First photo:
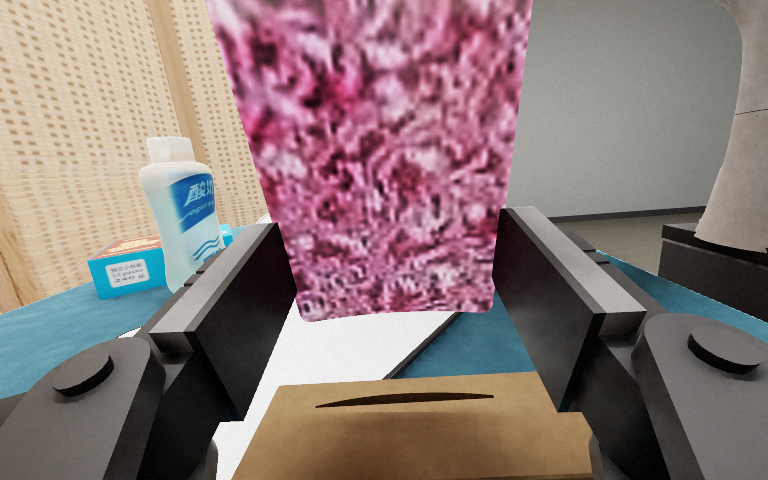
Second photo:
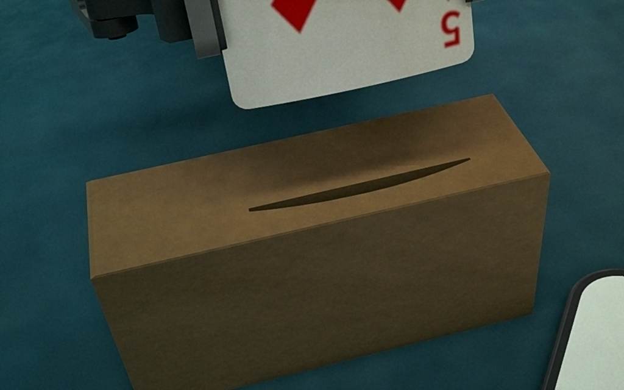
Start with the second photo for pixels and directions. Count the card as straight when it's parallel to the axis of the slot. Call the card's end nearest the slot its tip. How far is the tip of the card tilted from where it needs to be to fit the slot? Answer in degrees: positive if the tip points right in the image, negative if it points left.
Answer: +4.1°
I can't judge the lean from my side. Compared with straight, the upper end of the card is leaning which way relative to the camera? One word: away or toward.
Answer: away
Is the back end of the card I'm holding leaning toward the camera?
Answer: No.
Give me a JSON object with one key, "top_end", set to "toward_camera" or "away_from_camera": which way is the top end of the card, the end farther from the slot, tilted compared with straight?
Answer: {"top_end": "away_from_camera"}
